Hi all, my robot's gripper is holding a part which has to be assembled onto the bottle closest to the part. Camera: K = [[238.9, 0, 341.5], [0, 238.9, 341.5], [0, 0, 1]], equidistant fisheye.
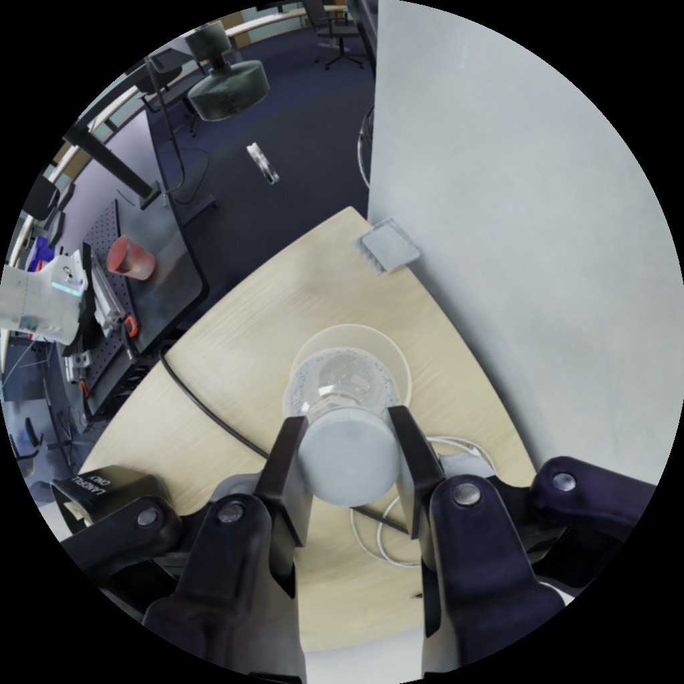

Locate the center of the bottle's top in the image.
(335, 430)

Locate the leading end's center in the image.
(349, 450)

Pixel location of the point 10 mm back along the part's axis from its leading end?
(348, 463)

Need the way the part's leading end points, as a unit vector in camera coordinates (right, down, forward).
[0.04, 0.08, 1.00]

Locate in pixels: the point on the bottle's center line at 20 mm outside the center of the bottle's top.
(330, 450)

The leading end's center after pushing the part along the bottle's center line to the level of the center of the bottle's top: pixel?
(349, 436)

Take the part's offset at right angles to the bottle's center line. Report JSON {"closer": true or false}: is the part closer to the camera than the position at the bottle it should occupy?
{"closer": false}

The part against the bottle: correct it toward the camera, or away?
toward the camera

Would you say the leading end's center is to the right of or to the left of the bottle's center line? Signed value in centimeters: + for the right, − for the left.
0.5

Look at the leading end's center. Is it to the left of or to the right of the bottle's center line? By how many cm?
right, 0.5 cm
